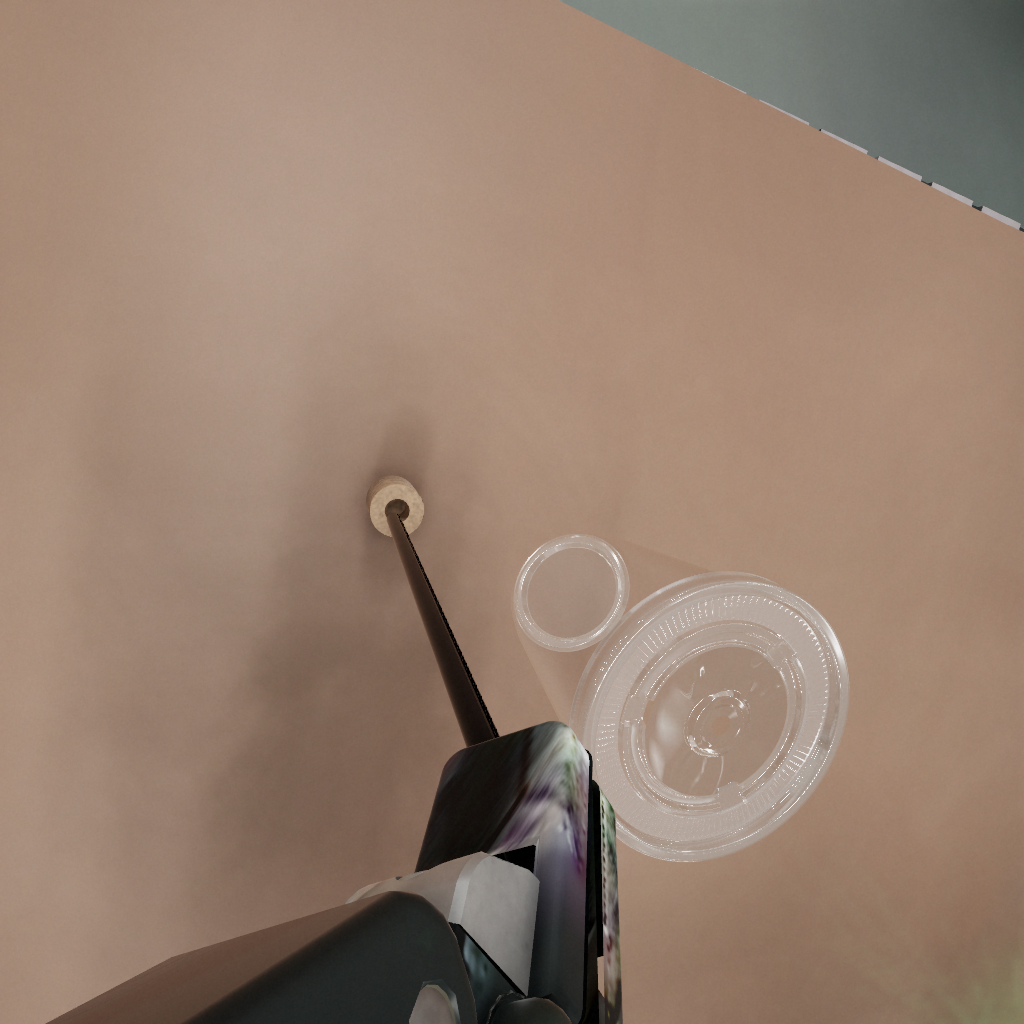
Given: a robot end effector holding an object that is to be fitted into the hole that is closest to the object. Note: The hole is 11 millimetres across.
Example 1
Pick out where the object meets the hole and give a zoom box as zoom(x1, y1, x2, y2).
zoom(330, 460, 430, 560)
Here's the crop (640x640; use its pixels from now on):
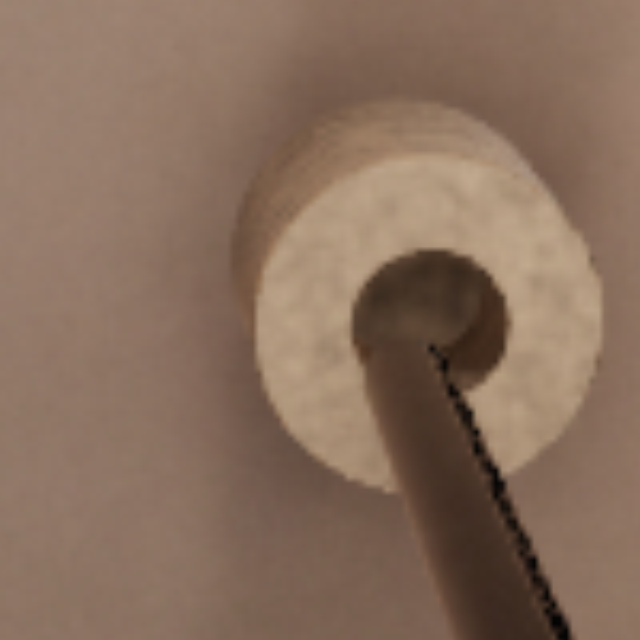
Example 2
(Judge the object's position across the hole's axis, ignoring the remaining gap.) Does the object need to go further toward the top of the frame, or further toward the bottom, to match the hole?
Further toward the bottom
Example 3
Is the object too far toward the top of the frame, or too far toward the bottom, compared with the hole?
Too far toward the top
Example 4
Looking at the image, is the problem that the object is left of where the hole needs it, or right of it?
It's left of it.
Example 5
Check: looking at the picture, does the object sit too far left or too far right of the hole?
Too far left
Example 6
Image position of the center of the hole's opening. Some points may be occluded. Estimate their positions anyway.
(430, 326)
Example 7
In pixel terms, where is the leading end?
(407, 380)
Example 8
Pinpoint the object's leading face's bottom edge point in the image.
(409, 423)
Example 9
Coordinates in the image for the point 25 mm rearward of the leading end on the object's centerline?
(445, 473)
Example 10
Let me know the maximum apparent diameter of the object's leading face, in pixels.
90
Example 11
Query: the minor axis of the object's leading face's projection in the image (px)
86
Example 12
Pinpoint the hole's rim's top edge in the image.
(427, 248)
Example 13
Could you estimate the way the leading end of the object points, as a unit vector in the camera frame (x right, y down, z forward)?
[-0.26, -0.21, 0.94]
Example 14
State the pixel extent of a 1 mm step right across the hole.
14.4
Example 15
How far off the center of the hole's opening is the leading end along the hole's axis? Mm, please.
Unclear from nearly end-on: about 0 to 31 mm. A look from the side would help.
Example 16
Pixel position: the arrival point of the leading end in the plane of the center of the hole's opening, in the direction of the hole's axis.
(376, 311)
